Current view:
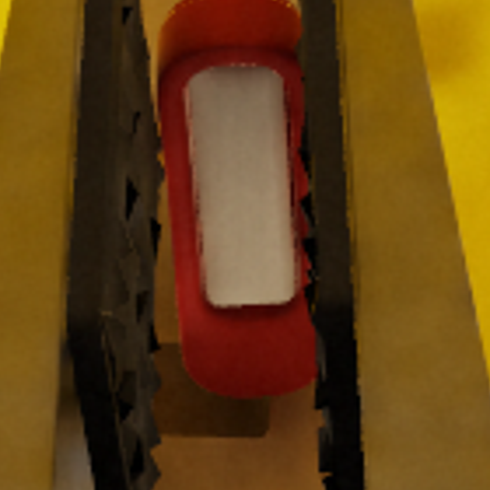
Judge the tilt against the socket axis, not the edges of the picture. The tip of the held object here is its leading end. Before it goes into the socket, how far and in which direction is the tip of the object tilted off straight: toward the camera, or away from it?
3° toward the camera
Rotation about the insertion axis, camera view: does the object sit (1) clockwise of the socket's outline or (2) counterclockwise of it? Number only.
2
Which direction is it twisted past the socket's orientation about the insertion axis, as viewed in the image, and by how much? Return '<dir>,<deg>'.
counterclockwise,7
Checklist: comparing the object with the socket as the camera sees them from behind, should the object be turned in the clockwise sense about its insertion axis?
Yes
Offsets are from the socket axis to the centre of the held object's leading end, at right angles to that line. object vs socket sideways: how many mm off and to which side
6.4 mm, right
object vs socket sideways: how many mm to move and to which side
6.4 mm, left
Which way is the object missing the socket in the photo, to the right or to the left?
It's missing it to the right.
